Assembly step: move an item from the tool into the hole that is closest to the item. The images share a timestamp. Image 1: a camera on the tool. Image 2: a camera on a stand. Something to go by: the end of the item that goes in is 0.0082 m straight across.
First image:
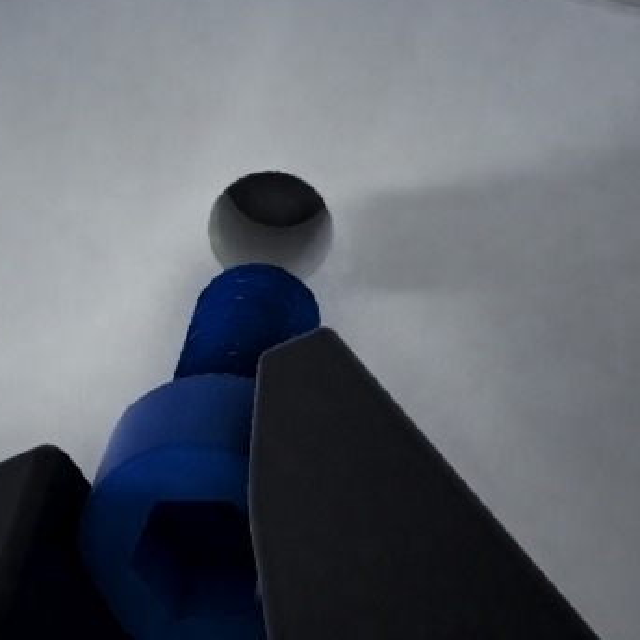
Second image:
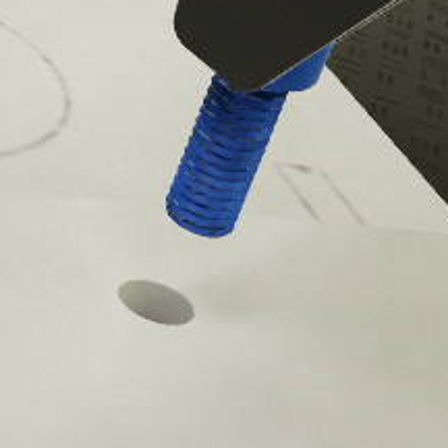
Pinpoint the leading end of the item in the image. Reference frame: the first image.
[258, 316]
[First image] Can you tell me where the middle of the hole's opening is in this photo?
[270, 231]
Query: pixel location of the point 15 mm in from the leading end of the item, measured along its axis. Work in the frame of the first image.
[233, 428]
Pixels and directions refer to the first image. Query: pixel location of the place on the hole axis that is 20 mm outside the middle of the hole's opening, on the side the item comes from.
[253, 337]
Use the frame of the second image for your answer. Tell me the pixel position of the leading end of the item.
[198, 215]
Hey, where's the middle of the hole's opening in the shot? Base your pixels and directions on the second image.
[156, 301]
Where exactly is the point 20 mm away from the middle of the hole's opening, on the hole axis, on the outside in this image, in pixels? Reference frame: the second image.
[212, 150]
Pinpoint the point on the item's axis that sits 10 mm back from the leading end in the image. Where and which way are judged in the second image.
[228, 140]
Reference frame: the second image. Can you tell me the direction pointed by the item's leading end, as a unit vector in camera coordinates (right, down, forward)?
[-0.31, 0.81, 0.49]
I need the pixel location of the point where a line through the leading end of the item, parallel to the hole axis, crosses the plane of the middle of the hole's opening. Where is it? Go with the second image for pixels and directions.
[163, 309]
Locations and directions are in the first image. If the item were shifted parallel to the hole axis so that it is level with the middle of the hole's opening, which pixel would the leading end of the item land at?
[268, 252]
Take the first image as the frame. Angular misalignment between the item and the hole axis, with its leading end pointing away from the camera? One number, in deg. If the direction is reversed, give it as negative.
-4
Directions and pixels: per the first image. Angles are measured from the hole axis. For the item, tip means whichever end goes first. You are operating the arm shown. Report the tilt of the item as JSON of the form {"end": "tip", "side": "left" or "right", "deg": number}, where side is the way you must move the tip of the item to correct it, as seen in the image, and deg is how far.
{"end": "tip", "side": "left", "deg": 2}
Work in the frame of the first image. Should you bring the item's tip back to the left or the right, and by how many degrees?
The left, 2°
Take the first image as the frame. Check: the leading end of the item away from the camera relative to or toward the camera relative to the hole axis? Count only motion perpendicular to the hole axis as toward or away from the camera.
Away
